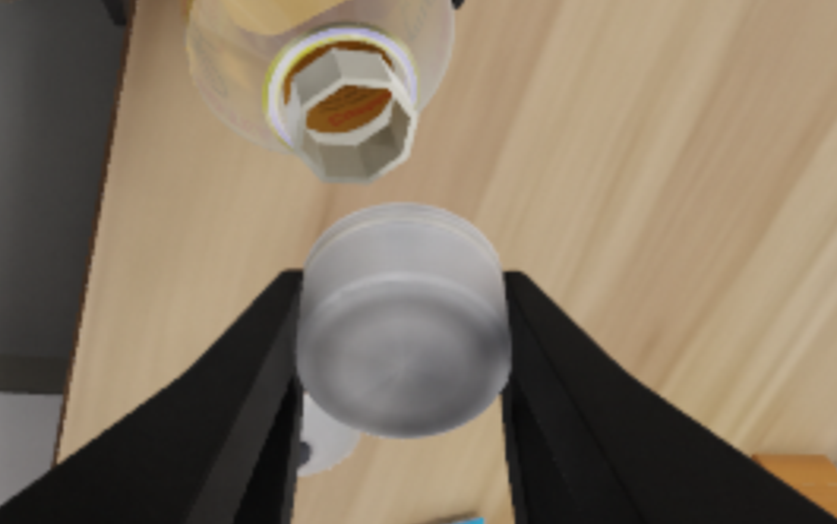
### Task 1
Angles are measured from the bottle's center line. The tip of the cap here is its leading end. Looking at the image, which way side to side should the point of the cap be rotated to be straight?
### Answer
Left
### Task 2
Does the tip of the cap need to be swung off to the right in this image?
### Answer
No.
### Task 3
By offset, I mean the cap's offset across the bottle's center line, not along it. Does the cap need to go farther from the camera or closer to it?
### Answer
Closer to the camera, by 5 mm.
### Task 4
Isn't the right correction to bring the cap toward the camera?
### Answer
Yes
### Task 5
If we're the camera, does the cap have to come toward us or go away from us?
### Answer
toward us
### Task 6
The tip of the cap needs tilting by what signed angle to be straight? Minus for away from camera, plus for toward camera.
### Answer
+6°
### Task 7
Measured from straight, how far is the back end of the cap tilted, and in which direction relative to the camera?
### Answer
6°, toward the camera
